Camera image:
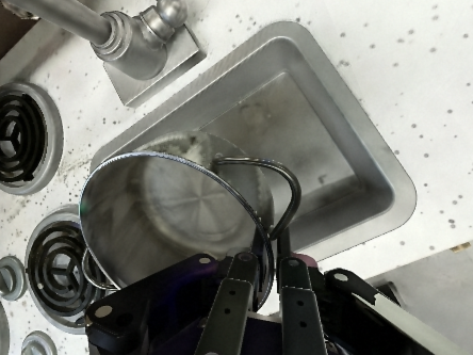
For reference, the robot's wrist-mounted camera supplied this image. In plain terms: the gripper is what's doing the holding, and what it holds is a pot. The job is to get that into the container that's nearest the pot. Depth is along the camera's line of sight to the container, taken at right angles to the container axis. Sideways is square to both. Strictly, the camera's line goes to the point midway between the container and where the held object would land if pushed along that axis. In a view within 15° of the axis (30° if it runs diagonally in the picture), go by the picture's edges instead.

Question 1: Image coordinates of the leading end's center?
[201, 197]

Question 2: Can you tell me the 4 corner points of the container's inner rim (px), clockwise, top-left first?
[96, 166], [286, 30], [403, 203], [165, 309]

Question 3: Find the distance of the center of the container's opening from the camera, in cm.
24.5 cm

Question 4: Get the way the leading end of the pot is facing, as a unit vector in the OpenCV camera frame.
[0.33, -0.36, 0.87]

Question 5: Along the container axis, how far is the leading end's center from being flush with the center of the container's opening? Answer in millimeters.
Hard to tell from this far: roughly 19 to 45 mm. A closer look would help.

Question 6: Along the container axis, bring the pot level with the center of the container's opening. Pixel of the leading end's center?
[212, 191]

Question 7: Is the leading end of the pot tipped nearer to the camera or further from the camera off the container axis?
Nearer

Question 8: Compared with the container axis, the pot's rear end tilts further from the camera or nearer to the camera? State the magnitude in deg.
Further, 11°

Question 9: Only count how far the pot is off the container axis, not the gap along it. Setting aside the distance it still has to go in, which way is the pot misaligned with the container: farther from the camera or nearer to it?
Farther

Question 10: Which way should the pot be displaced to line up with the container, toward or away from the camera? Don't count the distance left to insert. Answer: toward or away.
toward

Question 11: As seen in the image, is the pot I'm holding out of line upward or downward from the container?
downward

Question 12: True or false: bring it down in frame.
False
